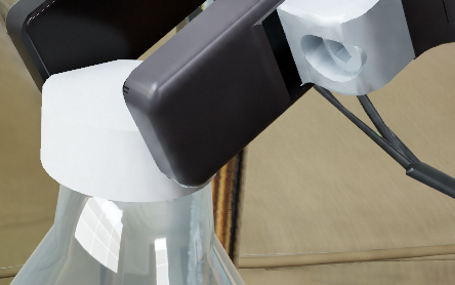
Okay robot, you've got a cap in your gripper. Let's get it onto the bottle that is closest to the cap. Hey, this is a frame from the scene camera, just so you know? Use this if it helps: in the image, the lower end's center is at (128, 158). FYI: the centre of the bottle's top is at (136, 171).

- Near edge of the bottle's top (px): (135, 208)
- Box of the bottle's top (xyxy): [61, 138, 211, 208]
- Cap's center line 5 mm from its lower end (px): (130, 131)
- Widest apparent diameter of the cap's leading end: 177 px
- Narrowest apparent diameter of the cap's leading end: 79 px
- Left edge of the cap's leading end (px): (40, 153)
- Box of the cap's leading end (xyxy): [40, 121, 217, 202]
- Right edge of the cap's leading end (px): (217, 164)
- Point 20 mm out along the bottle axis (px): (141, 61)
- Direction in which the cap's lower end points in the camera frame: [-0.03, 0.93, 0.35]
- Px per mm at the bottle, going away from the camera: 2.7
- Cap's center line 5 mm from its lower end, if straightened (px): (130, 131)
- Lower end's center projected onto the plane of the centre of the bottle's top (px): (128, 173)

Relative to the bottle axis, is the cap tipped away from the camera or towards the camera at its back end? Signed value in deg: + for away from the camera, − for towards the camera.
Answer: 0

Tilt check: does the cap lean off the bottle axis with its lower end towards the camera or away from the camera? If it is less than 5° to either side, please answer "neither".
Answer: neither

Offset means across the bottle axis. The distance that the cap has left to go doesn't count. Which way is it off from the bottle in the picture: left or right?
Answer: Left

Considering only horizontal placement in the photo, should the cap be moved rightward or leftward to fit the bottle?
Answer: It should be moved rightward.

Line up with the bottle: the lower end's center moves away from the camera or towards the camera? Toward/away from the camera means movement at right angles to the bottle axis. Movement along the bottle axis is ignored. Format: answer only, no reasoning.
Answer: Away

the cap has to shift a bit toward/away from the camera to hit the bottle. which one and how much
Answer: away, 1.1 mm
